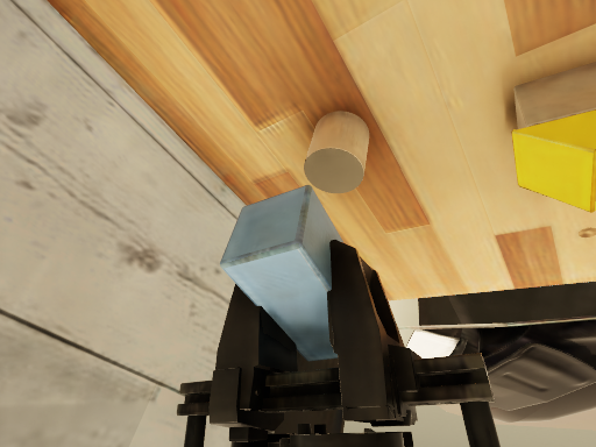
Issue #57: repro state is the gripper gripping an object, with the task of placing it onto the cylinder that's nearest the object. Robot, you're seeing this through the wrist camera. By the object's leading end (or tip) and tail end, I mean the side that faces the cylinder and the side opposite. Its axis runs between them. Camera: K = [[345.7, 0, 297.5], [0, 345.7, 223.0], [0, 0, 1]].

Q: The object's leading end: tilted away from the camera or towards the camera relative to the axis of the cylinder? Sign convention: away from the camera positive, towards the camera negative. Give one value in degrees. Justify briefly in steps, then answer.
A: Leading end at (312, 252)
20 mm back along its center line: (306, 293)
If it were straight, that would be at (302, 297)
The difference has a component of 4.3 px towards the camera
At about 1.31 px/mm, that's 4.3 / 1.31 = 3.3 mm
Its tail end leans asin(3.3 / 20) = 9° that way, so its leading end points away from the camera
Answer: 9
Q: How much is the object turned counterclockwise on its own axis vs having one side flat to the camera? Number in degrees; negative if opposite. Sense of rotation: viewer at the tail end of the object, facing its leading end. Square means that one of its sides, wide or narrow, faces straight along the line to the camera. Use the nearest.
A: 32
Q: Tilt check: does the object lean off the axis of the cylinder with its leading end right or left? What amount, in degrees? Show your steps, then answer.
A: Leading end at (312, 252)
20 mm back along its center line: (306, 293)
If it were straight, that would be at (302, 297)
The difference has a component of 3.3 px right
At about 2.85 px/mm, that's 3.3 / 2.85 = 1.2 mm
Its tail end leans asin(1.2 / 20) = 3° that way, so its leading end points left
Answer: Left, 3°
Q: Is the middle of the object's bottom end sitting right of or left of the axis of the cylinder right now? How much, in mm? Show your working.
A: Leading end at (312, 252), cylinder at (333, 172)
Gap along the axis ≈ 44.9 mm
Pushed straight on, it lands at (330, 174)
Its miss has a component of 2.1 px left
Scale that way ≈ 2.14 px/mm
Offset = 2.1 / 2.14 = 1.0 mm
Answer: Left, 1.0 mm
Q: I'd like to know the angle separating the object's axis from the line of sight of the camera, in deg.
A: 47°
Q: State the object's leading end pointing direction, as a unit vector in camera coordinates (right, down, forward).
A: [0.14, -0.66, 0.74]
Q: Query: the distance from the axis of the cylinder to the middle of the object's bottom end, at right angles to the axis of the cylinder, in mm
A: 1.9 mm
